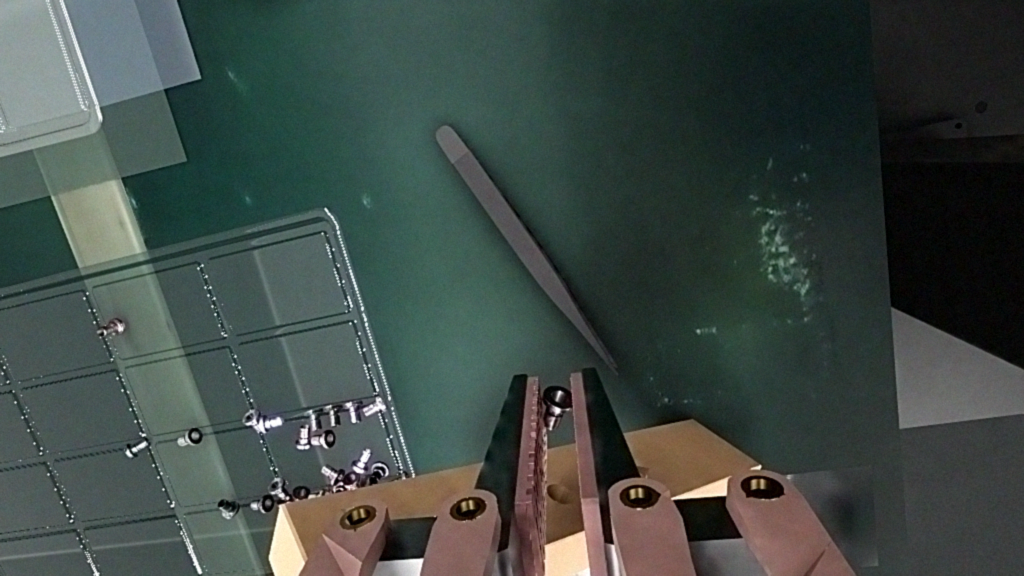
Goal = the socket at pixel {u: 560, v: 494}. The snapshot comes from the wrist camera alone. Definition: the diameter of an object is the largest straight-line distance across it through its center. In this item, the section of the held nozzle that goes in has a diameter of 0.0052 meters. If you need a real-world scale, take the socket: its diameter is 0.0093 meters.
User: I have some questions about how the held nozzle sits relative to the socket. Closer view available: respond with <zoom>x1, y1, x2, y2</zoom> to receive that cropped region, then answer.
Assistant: <zoom>450, 376, 650, 576</zoom>
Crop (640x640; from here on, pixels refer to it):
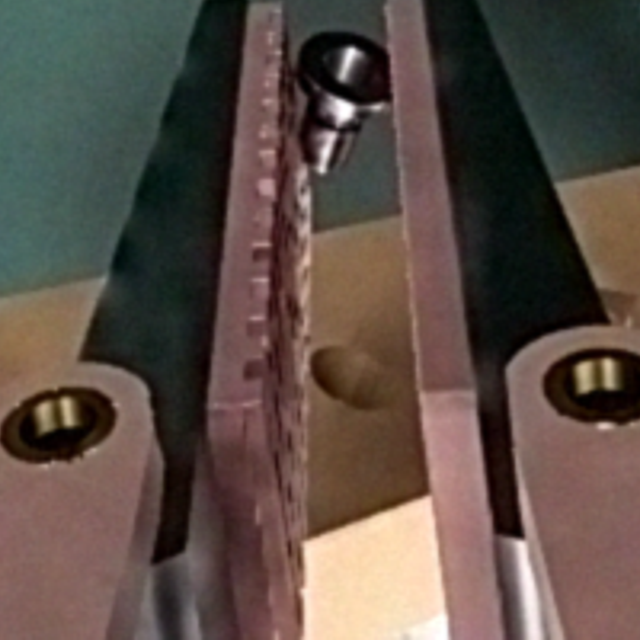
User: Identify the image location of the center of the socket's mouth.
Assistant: [353, 378]
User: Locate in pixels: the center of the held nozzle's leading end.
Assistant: [320, 152]
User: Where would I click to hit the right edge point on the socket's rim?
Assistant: [397, 397]
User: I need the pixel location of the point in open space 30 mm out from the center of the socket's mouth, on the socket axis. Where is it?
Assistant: [451, 118]
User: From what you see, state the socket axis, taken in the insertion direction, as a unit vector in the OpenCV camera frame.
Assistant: [-0.29, 0.92, 0.26]
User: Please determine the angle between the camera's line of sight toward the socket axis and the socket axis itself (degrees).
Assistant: 57
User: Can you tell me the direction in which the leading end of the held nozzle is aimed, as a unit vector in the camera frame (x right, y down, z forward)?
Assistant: [-0.22, 0.84, 0.50]
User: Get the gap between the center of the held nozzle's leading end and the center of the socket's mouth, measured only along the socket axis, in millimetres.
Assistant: 28.8
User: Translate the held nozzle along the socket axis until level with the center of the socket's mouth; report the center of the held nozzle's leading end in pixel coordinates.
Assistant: [225, 417]
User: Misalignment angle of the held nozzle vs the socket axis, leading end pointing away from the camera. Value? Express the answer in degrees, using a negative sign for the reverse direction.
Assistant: +15
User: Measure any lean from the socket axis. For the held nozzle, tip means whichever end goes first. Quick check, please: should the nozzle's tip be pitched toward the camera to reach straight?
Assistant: Yes
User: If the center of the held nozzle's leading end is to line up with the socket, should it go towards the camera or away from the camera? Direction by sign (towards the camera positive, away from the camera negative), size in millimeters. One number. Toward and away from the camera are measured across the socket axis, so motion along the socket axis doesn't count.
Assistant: -14.1
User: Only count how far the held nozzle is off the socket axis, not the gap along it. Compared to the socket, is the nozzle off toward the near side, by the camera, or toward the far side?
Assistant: Toward the near side, 14.1 mm.
